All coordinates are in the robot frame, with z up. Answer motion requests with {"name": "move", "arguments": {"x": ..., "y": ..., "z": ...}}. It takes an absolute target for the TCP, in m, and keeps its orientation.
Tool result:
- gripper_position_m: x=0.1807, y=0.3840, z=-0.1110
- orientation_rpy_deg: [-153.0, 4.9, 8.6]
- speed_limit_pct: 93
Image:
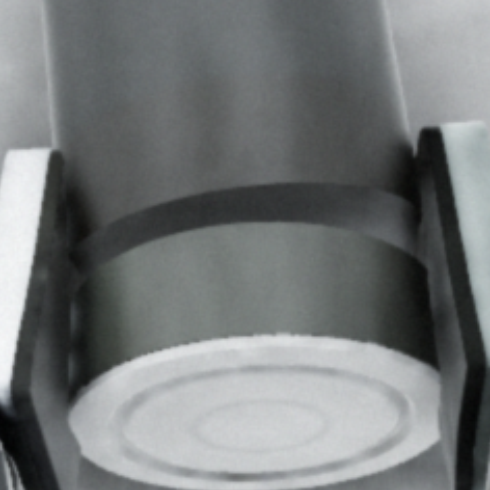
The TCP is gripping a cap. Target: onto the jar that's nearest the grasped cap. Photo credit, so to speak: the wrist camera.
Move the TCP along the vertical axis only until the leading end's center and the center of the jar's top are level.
{"name": "move", "arguments": {"x": 0.1807, "y": 0.3840, "z": -0.1182}}
